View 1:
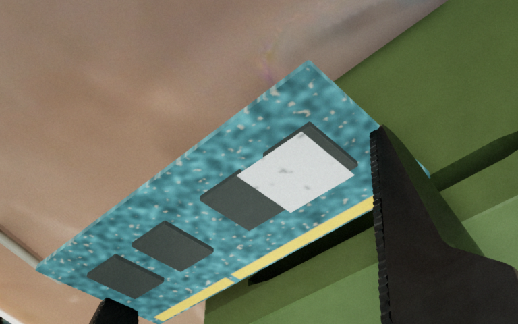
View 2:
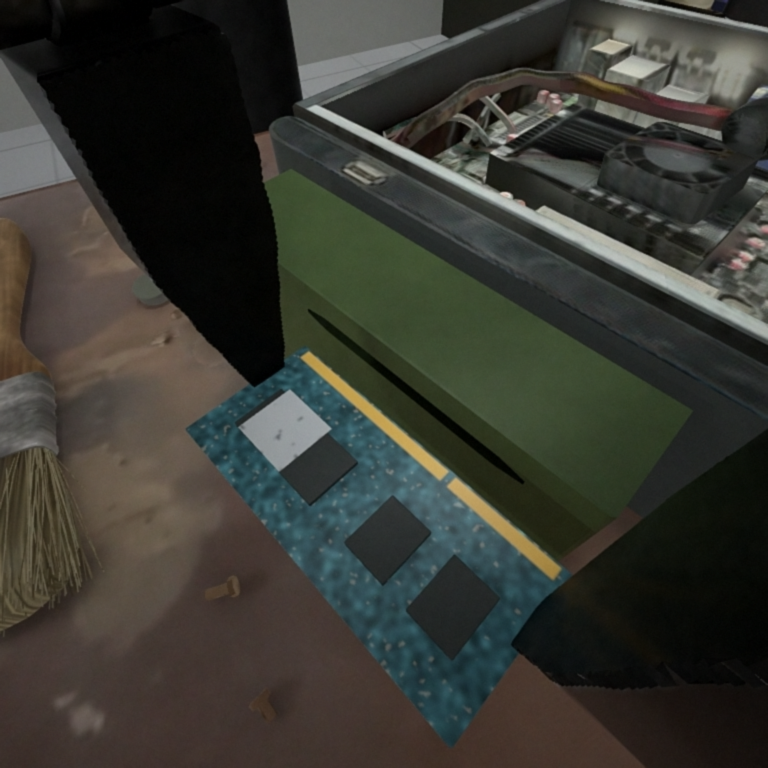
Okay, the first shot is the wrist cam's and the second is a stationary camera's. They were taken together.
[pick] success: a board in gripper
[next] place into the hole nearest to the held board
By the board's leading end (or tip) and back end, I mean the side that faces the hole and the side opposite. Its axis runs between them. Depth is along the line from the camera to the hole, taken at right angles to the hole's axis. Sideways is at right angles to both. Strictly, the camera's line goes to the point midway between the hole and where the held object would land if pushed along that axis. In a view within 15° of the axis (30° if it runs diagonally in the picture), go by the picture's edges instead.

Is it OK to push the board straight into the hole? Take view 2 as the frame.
No. Move the board 11.3 mm toward the top of the picture and 14.3 mm away from the viewer. Then guide it straight in.
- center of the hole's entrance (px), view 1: [372, 216]
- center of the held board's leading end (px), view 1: [273, 260]
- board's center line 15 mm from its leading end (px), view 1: [214, 225]
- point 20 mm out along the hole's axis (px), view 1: [307, 164]
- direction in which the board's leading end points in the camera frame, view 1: [0.69, 0.50, 0.52]
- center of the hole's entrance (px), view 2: [400, 384]
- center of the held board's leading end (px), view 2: [416, 442]
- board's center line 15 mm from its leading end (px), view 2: [359, 495]
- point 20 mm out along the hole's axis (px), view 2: [336, 438]
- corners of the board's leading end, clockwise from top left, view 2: [305, 345], [573, 575], [571, 577], [305, 348]
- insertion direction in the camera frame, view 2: [0.71, -0.59, 0.39]
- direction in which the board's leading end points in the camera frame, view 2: [0.71, -0.58, 0.40]
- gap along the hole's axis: 12.2 mm
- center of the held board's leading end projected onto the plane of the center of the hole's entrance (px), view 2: [457, 404]
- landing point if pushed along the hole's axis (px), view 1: [314, 286]
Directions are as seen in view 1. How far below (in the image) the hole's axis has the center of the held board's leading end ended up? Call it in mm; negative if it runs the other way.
18.0
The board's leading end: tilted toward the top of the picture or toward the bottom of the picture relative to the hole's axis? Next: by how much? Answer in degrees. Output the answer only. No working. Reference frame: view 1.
0.6 deg up
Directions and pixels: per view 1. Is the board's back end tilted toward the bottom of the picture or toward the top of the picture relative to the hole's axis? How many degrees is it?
0.6 deg down
